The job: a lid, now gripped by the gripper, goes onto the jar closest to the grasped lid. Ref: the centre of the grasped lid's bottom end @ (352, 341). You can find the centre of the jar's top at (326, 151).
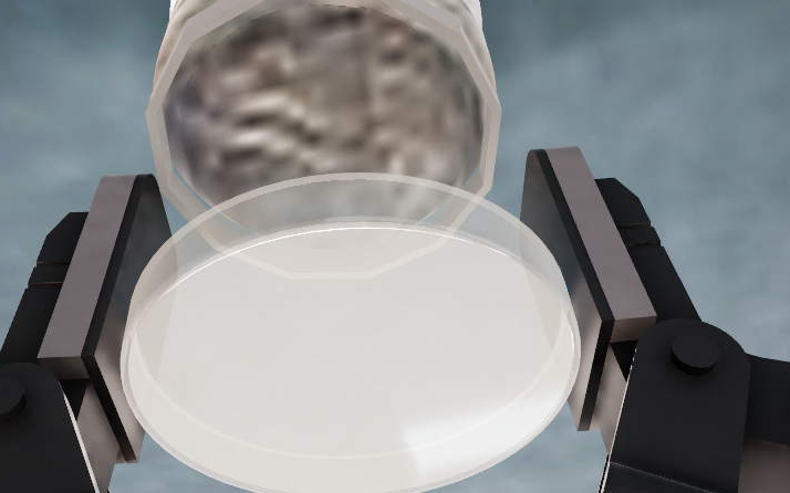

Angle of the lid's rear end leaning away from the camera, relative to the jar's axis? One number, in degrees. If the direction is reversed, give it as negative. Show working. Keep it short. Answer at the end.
If it were straight, the lid would be seen about 47° from end-on
It's seen about 50° from end-on
Its rear end leans 50 - 47 = 3° away from the camera, so its leading end points towards the camera
Answer: 3
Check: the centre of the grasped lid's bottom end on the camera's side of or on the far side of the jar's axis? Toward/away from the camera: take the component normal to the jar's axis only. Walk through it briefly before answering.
Leading end at (352, 341), jar at (326, 151)
Gap along the axis ≈ 26.0 mm
Pushed straight on, it lands at (349, 222)
Its miss has a component of 70.7 px away from the camera
Scale that way ≈ 5.29 px/mm
Offset = 70.7 / 5.29 = 13.4 mm
Answer: far side
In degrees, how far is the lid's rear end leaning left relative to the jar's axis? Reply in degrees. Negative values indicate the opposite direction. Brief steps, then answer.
Leading end at (352, 341)
10 mm back along its center line: (355, 402)
If it were straight, that would be at (353, 399)
The difference has a component of 1.8 px right
At about 7.9 px/mm, that's 1.8 / 7.9 = 0.2 mm
Its rear end leans asin(0.2 / 10) = 1° that way, so its leading end points left
Answer: -1
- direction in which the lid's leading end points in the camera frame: [-0.06, -0.71, 0.70]
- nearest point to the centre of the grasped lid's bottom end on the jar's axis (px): (325, 268)
